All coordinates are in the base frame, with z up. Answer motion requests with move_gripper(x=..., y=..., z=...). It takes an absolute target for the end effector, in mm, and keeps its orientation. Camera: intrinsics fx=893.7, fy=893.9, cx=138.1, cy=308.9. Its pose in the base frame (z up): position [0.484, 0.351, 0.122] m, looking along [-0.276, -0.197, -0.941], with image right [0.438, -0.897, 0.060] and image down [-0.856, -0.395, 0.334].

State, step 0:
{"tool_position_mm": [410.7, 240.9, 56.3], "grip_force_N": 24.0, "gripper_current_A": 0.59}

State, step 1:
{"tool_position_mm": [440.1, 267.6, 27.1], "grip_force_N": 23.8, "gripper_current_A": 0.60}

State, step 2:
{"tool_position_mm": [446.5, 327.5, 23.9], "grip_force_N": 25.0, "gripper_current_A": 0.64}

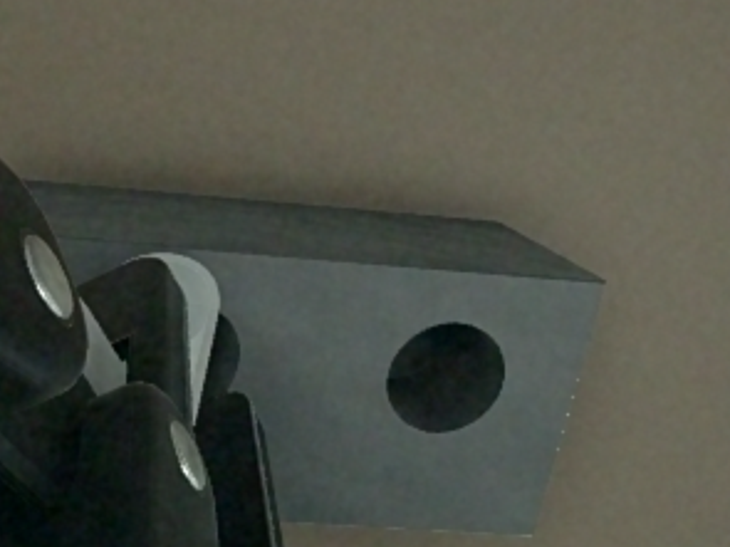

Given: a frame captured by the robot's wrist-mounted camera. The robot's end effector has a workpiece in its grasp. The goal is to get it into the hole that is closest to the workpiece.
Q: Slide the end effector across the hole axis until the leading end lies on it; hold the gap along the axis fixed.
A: move_gripper(x=438.8, y=320.6, z=23.9)
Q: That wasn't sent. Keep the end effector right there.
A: move_gripper(x=446.5, y=327.5, z=23.9)
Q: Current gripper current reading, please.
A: 0.64 A
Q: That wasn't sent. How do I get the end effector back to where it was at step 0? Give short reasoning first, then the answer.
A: Now at [446.5, 327.5, 23.9]
Move by [-35.8, -86.6, 32.4]
x: 446.5 - 35.8 = 410.7
y: 327.5 - 86.6 = 240.9
z: 23.9 + 32.4 = 56.3
So: move_gripper(x=410.7, y=240.9, z=56.3)
